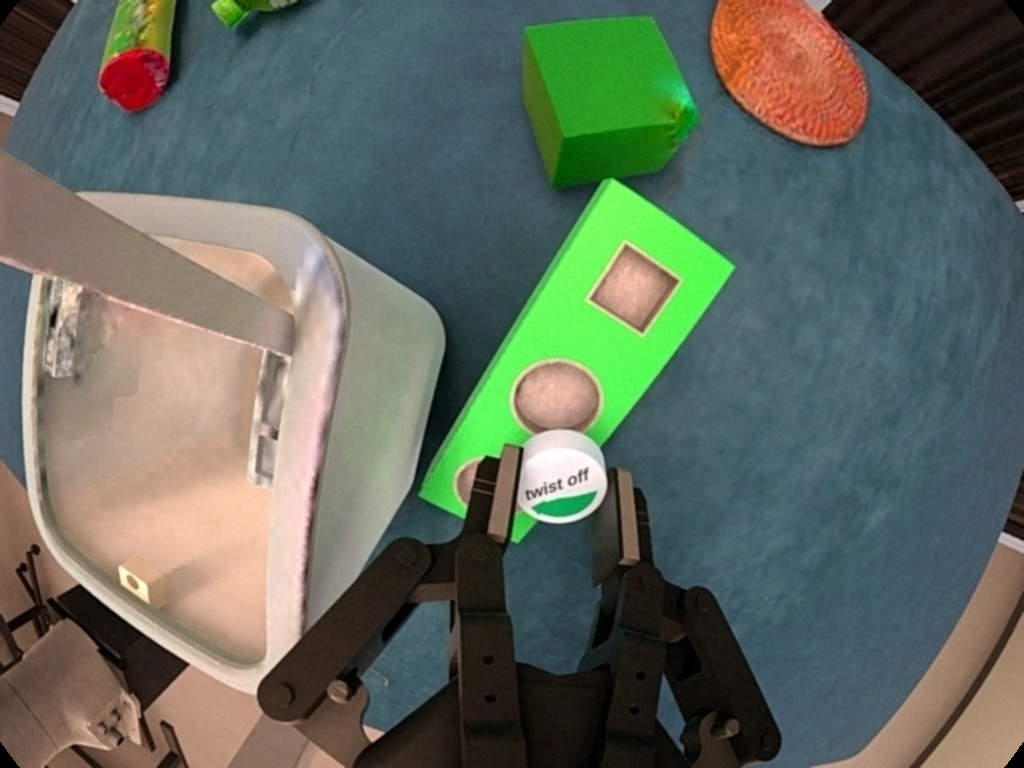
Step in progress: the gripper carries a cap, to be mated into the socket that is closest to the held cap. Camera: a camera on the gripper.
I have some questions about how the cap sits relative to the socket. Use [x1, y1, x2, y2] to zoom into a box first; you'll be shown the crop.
[450, 320, 670, 540]
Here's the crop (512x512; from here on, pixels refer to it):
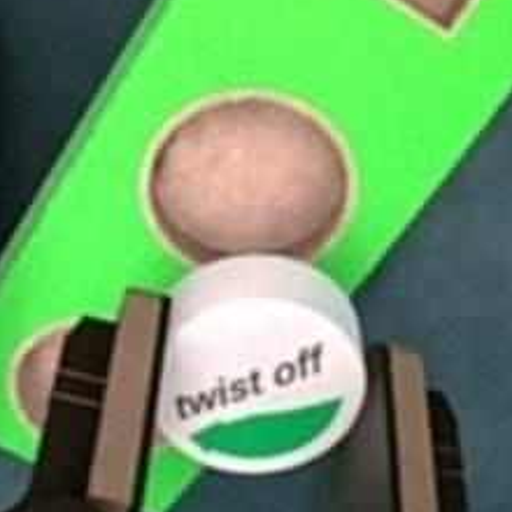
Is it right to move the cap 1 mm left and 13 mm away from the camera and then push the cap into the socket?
No. That move goes the wrong way. Swing the cap's rear end 3 degrees left and 2 degrees away from the camera, pivoting on its leading end. Shift the cap 1 mm left and 13 mm toward the camera. Then push it straight in.
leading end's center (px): (253, 345)
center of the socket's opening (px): (248, 190)
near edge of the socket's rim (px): (247, 98)
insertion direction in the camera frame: [0.09, -0.43, 0.90]
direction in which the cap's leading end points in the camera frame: [0.05, -0.40, 0.92]
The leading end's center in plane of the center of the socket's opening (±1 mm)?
no
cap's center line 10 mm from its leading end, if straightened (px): (253, 386)
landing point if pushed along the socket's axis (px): (253, 255)
